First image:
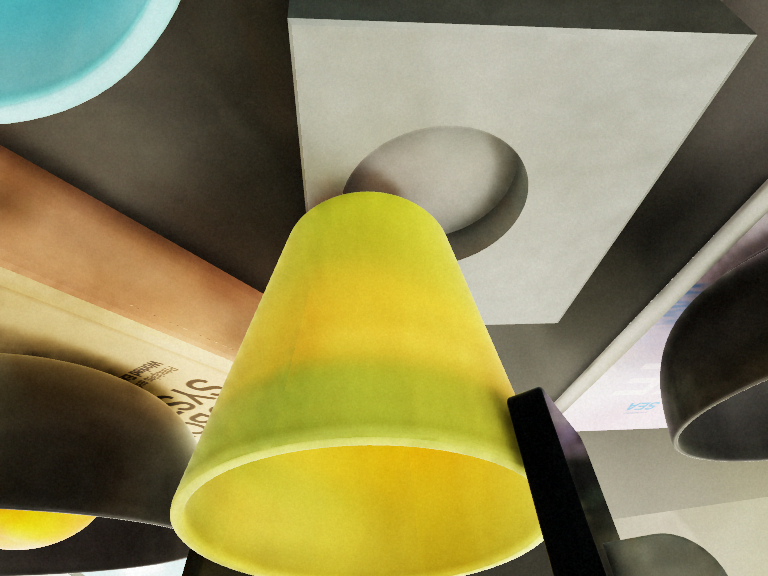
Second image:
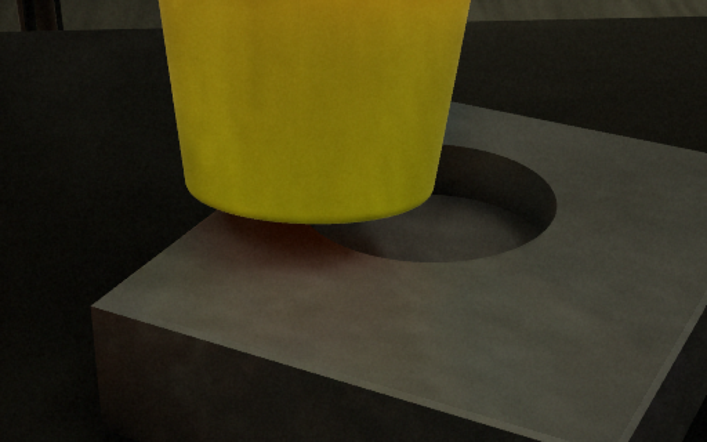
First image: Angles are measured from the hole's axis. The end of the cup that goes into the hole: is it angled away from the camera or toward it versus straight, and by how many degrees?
Away from the camera, 11°

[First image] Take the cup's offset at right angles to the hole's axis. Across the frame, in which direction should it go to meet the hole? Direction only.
right

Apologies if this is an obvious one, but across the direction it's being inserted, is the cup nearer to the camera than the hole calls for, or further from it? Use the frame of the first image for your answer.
further
